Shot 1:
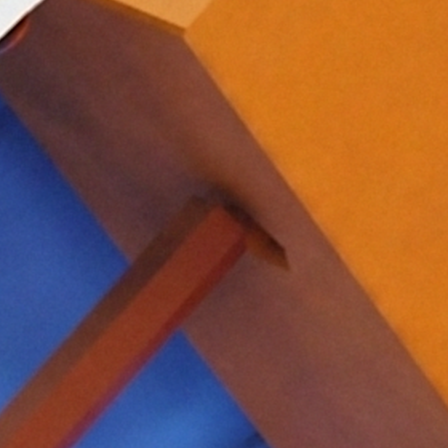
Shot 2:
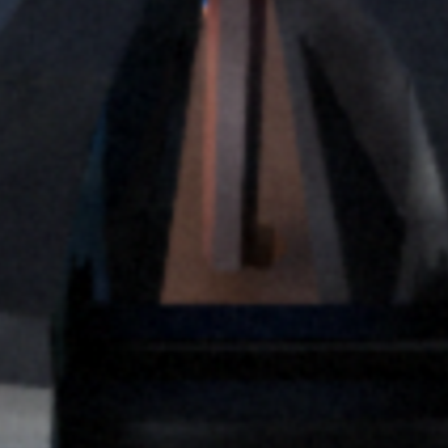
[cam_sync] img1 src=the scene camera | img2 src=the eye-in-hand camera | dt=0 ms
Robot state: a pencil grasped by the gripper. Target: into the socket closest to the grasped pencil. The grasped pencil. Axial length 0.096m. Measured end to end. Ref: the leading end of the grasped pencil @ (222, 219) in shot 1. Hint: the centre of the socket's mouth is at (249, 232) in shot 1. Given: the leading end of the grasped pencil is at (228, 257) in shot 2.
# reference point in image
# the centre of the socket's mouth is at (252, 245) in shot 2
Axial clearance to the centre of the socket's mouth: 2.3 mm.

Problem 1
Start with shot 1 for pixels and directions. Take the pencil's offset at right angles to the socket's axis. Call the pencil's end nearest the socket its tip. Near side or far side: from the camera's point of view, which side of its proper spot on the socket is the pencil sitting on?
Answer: Near side
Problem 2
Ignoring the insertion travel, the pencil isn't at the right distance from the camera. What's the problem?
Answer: It's too close to the camera.
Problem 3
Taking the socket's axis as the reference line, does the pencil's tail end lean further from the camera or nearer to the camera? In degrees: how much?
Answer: 1.0° nearer
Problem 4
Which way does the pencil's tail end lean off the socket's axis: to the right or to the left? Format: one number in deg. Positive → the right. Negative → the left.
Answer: -0.5
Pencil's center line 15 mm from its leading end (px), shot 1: (115, 340)
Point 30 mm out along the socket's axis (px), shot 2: (264, 62)
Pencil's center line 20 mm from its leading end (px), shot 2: (233, 138)
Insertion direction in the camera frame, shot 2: [-0.02, 0.90, 0.44]
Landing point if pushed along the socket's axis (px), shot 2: (227, 270)
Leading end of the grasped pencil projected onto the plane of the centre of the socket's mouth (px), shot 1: (238, 201)
